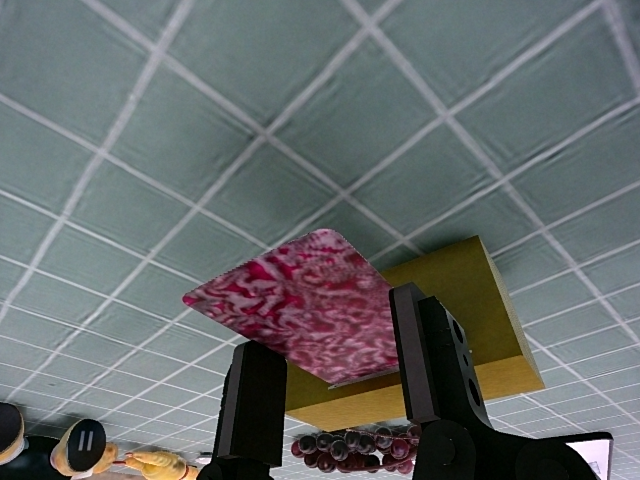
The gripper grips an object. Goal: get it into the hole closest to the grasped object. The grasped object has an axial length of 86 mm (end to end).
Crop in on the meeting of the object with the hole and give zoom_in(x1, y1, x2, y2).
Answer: zoom_in(150, 120, 510, 480)
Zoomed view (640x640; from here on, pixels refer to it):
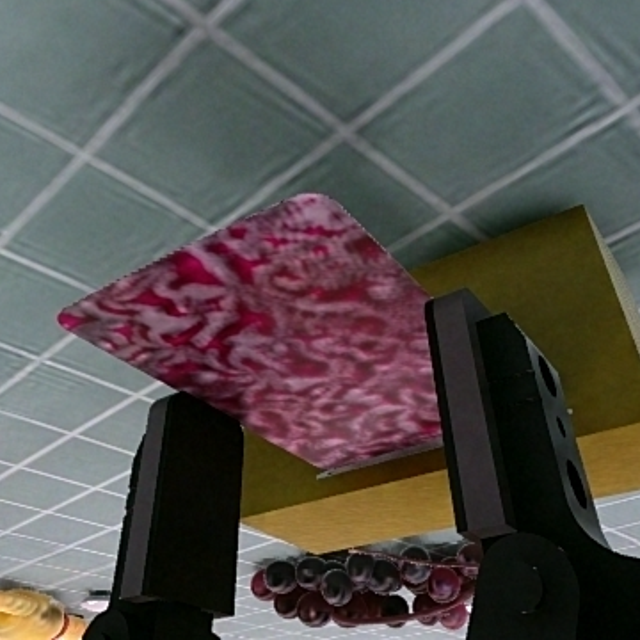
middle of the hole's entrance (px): (432,442)
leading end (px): (428,442)
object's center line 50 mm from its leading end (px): (304,354)
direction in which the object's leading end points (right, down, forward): [0.58, 0.54, 0.61]
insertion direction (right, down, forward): [0.57, 0.54, 0.61]
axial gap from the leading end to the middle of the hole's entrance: 1 mm
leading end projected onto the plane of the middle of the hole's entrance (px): (431,444)
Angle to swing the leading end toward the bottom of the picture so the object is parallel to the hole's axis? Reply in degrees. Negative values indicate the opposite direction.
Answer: 0.5
